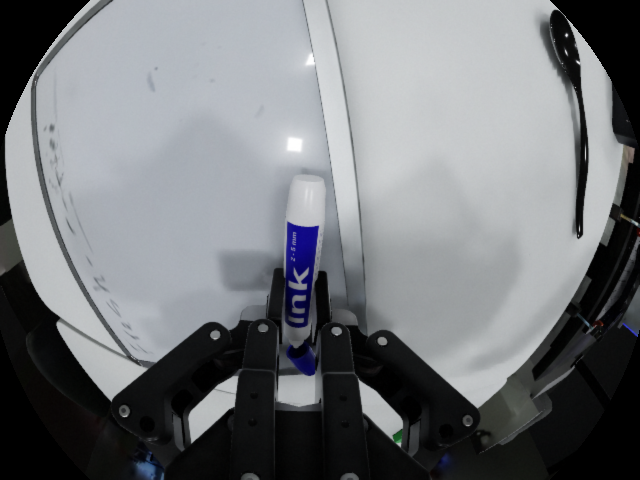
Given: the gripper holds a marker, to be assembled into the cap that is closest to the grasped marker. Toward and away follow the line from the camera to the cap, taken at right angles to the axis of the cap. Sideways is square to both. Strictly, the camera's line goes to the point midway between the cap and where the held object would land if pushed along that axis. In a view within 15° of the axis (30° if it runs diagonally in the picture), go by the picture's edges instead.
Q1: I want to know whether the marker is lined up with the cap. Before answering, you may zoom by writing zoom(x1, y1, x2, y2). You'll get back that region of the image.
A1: zoom(230, 280, 330, 380)
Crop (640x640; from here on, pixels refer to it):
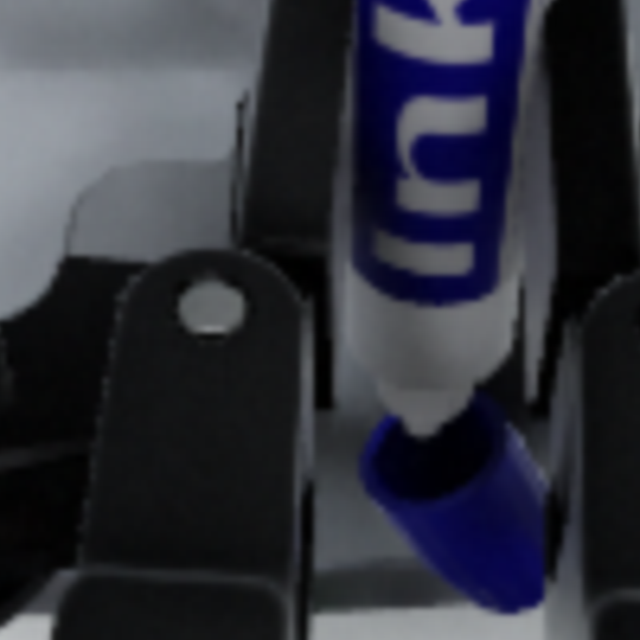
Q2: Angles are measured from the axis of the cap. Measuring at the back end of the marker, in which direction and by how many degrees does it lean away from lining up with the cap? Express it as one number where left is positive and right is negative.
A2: -19.7°
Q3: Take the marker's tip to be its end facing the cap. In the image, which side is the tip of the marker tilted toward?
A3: Left
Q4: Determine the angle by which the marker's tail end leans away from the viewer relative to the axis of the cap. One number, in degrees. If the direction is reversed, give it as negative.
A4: -17.1
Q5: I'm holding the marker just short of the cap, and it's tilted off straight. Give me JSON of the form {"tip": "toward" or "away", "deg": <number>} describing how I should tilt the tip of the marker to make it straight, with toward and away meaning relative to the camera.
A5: {"tip": "toward", "deg": 17.1}
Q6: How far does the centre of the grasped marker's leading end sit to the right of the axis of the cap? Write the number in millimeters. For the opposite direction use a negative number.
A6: +0.7
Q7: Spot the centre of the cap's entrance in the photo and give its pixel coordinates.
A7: [433, 449]
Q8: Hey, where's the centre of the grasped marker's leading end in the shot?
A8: [422, 423]
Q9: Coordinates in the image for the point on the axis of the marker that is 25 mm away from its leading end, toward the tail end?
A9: [431, 285]
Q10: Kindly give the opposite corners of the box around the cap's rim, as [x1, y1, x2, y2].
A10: [374, 398, 495, 502]
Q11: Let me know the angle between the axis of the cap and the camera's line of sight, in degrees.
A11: 44.2
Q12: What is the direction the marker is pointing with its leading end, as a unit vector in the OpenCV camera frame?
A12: [-0.11, 0.87, 0.48]
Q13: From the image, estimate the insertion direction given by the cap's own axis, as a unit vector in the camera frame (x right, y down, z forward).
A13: [0.33, 0.85, 0.40]
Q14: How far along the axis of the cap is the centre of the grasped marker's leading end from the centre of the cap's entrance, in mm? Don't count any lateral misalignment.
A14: 4.4 mm
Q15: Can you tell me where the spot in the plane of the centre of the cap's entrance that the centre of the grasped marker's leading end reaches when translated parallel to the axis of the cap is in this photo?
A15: [437, 445]
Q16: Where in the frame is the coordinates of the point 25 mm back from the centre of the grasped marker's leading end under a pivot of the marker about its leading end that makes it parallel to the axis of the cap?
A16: [325, 277]
